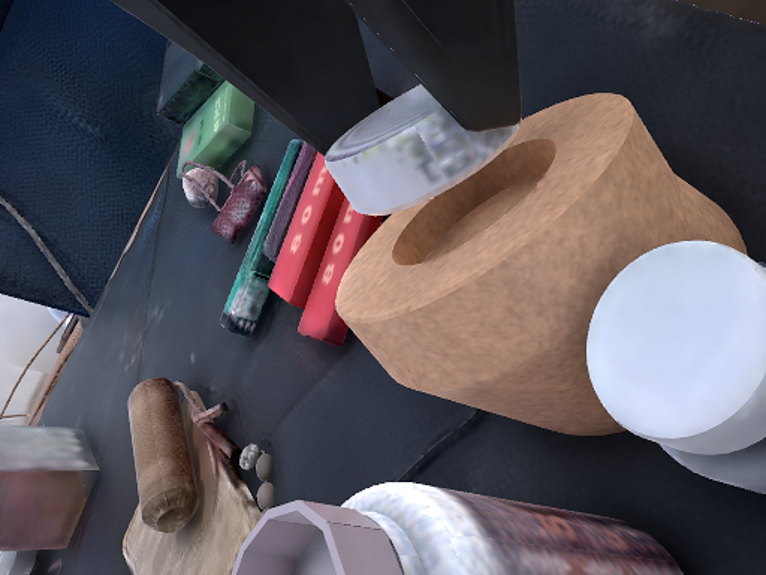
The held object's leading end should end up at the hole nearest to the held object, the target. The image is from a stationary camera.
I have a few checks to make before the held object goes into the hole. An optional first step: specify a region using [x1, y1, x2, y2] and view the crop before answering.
[310, 30, 620, 340]
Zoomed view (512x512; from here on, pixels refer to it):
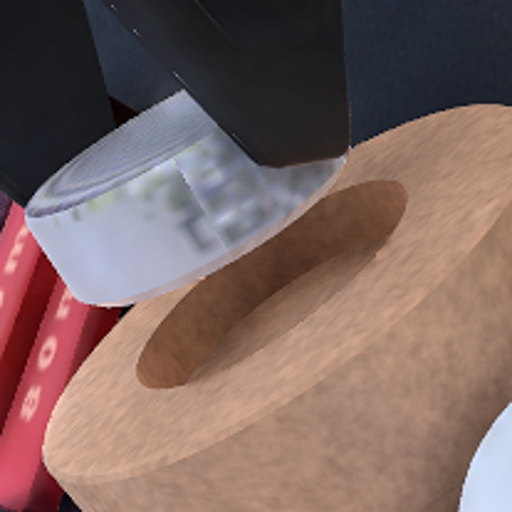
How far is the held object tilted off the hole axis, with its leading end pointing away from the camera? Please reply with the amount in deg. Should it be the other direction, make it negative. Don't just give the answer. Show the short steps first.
Leading end at [213, 227]
10 mm back along its center line: [172, 153]
If it were straight, that would be at [163, 159]
The difference has a component of 0.2 px closer to the camera
At about 1.43 px/mm, that's 0.2 / 1.43 = 0.1 mm
Its rear end leans asin(0.1 / 10) = 1° that way, so its leading end points farther from the camera
So: 1
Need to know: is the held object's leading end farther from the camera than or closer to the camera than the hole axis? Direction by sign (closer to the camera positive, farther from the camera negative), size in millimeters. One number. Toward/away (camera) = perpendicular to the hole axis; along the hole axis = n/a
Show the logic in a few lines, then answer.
Leading end at [213, 227], hole at [264, 282]
Gap along the axis ≈ 8.7 mm
Pushed straight in, it lands at [255, 284]
Its miss has a component of 4.1 px farther from the camera
Scale that way ≈ 2.39 px/mm
Offset = 4.1 / 2.39 = 1.7 mm
So: -1.7
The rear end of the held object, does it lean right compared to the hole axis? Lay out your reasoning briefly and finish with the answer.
Leading end at [213, 227]
10 mm back along its center line: [172, 153]
If it were straight, that would be at [163, 159]
The difference has a component of 10.9 px right
At about 8.75 px/mm, that's 10.9 / 8.75 = 1.2 mm
Its rear end leans asin(1.2 / 10) = 7° that way, so its leading end points left
So: yes
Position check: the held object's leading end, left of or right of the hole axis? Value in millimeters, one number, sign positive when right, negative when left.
-1.1
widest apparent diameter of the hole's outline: 328 px
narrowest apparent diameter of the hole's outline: 95 px
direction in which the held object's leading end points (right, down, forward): [0.50, 0.80, 0.34]
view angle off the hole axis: 73 degrees
